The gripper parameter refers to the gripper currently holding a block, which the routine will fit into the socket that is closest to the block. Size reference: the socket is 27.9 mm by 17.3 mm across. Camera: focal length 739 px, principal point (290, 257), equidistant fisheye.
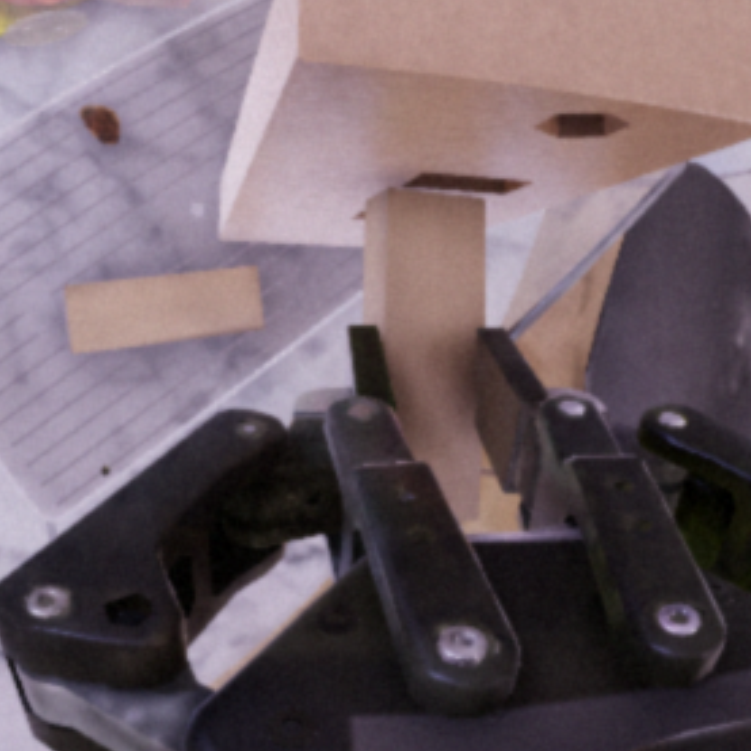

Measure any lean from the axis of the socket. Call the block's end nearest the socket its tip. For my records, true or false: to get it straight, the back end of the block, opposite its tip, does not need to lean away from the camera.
False
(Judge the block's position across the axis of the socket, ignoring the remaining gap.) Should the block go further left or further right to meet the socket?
right
